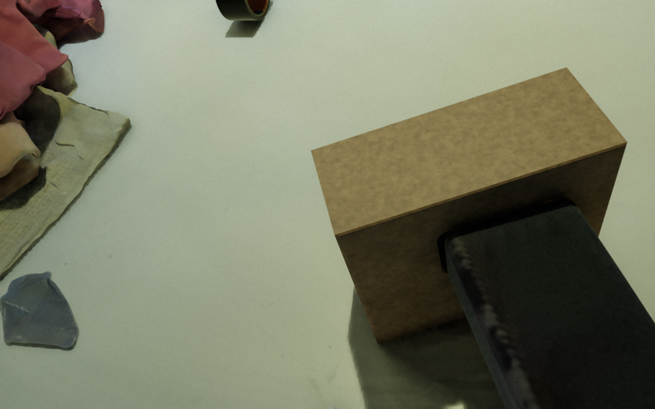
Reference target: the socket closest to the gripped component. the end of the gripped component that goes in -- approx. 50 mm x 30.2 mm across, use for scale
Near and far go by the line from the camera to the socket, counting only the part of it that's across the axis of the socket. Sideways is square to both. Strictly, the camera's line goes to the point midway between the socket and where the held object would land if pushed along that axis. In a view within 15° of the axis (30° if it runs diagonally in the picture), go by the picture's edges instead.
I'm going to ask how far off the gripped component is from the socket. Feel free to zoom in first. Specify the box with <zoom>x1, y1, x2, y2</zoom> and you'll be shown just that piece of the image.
<zoom>330, 89, 650, 409</zoom>
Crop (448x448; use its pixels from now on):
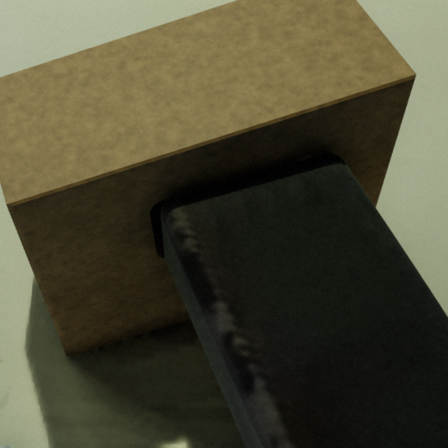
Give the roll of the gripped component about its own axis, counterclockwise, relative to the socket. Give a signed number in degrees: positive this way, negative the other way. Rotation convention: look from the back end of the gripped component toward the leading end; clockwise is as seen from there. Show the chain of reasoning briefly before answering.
Across its leading end, its midline runs from [161, 224] to [325, 174]
Matched to the socket, that would run from [161, 226] to [325, 172]
So it's rolled about 1° clockwise
Final answer: -1
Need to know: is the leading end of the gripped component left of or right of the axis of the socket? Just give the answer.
right
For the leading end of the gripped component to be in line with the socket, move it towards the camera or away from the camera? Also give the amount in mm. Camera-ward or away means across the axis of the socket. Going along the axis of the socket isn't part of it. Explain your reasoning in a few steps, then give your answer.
Leading end at [243, 199], socket at [241, 206]
Gap along the axis ≈ 0.1 mm
Pushed straight in, it lands at [243, 199]
Its miss has a component of 6.3 px towards the camera
Scale that way ≈ 1.82 px/mm
Offset = 6.3 / 1.82 = 3.5 mm
Final answer: away, 3.5 mm
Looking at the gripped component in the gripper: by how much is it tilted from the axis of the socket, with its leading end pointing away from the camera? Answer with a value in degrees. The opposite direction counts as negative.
-1
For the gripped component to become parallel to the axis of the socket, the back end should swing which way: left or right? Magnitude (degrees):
0°
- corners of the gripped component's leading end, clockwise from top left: [159, 197], [333, 143], [318, 201], [162, 249]
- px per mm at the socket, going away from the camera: 1.8
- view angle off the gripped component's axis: 61°
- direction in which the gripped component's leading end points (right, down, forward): [-0.22, -0.76, 0.62]
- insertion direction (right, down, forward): [-0.21, -0.75, 0.62]
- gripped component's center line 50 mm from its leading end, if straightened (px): [332, 369]
